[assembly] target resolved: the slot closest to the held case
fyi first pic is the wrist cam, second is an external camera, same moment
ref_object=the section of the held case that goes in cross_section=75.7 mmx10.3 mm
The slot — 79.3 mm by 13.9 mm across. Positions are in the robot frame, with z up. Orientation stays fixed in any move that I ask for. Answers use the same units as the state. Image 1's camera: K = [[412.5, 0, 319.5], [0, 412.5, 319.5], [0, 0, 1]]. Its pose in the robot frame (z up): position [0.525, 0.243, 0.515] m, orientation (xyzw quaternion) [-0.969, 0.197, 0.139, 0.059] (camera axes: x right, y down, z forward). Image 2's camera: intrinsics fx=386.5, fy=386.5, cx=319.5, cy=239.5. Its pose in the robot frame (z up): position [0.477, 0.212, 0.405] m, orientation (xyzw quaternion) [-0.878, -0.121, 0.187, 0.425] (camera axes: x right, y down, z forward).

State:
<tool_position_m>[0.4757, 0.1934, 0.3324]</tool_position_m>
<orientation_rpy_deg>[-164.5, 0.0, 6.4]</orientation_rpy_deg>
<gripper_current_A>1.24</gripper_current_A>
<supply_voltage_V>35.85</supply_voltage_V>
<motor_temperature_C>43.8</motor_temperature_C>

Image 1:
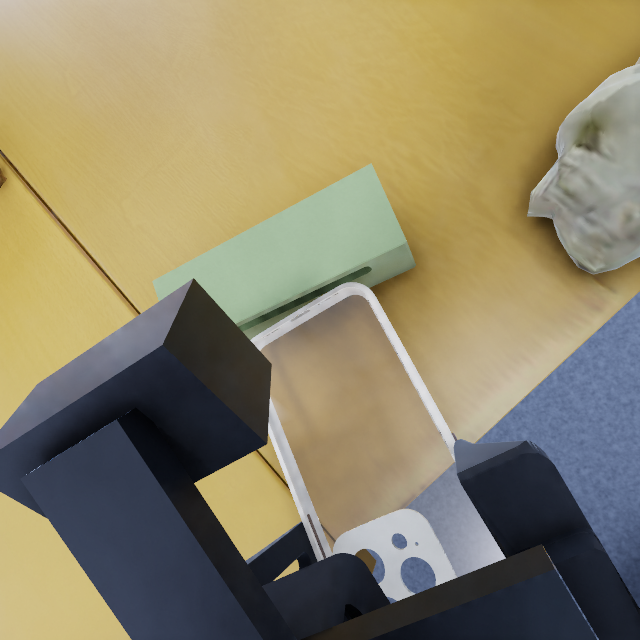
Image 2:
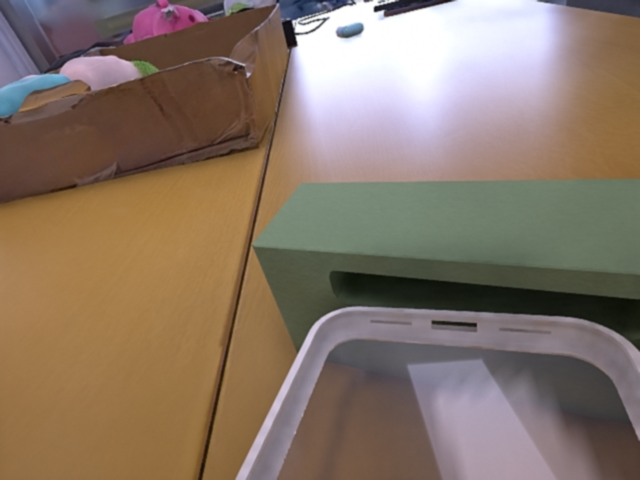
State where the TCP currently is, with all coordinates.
[0.4757, 0.1934, 0.3324]
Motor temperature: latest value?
43.8 C
